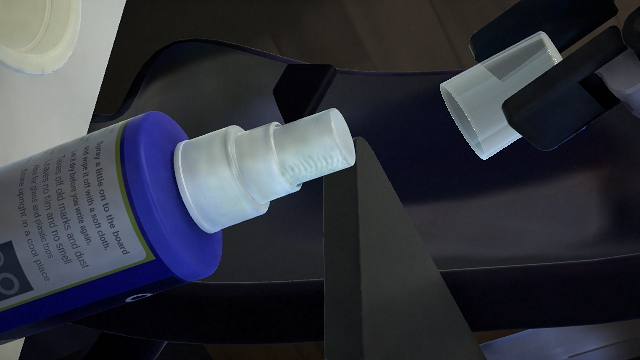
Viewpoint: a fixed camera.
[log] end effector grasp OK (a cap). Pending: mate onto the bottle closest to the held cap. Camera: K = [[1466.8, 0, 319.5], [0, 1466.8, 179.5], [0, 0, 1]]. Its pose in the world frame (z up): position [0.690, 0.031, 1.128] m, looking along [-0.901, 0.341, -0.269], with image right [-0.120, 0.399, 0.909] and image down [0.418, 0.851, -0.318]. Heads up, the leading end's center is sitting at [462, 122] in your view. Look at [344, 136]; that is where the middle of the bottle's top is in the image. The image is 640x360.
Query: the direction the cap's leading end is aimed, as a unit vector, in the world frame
[0.08, 0.17, -0.98]
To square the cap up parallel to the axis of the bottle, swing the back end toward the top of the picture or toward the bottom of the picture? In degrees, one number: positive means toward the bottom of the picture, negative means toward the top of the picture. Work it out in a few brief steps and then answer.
Leading end at [462, 122]
10 mm back along its center line: [493, 103]
If it were straight, that would be at [496, 110]
The difference has a component of 6.8 px toward the top of the picture
At about 3.63 px/mm, that's 6.8 / 3.63 = 1.9 mm
Its back end leans asin(1.9 / 10) = 11° that way, so its leading end points toward the bottom of the picture
=> 11
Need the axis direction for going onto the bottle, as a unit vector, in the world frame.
[0.00, 0.00, -1.00]
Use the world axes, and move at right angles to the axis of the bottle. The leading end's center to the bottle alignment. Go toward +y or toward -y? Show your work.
Move toward the bottom of the picture ≈ -7.3 mm, along [0.34, 0.94, 0.00]
Move away from the viewer ≈ -2.2 mm, along [-0.94, 0.34, 0.00]
y: -7.3 × 0.94 + -2.2 × 0.34 = -7.6 mm
=> -y
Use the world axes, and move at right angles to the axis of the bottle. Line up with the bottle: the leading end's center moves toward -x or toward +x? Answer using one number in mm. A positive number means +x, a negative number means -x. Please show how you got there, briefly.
Move toward the bottom of the picture ≈ -7.3 mm, along [0.34, 0.94, 0.00]
Move away from the viewer ≈ -2.2 mm, along [-0.94, 0.34, 0.00]
x: -7.3 × 0.34 + -2.2 × -0.94 = -0.4 mm
=> -0.4
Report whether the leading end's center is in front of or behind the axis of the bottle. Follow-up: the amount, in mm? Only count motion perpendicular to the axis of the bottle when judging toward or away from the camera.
2.2 mm behind
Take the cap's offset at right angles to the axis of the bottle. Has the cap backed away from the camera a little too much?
Yes
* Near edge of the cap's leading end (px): [456, 124]
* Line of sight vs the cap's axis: 81°
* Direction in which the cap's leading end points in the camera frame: [-0.83, 0.49, 0.25]
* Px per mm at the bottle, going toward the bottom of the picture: 3.5
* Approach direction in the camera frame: [-0.91, 0.32, 0.27]
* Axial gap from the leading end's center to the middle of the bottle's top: 32.7 mm
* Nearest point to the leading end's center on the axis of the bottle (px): [452, 97]
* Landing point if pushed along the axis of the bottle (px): [355, 159]
